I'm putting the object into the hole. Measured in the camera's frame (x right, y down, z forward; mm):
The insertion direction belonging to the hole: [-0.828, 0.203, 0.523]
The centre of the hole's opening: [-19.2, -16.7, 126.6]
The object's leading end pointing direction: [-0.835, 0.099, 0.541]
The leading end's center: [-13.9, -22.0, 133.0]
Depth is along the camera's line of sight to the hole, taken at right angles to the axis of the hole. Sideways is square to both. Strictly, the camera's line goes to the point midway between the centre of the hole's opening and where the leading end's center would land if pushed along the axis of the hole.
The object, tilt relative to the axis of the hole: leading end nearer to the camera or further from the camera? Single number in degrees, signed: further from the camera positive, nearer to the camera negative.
3
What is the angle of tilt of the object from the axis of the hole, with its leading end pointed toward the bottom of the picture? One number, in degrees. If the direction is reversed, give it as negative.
-5
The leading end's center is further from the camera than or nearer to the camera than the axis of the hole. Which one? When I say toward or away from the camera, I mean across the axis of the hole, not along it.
Further
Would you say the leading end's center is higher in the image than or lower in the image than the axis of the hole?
Higher
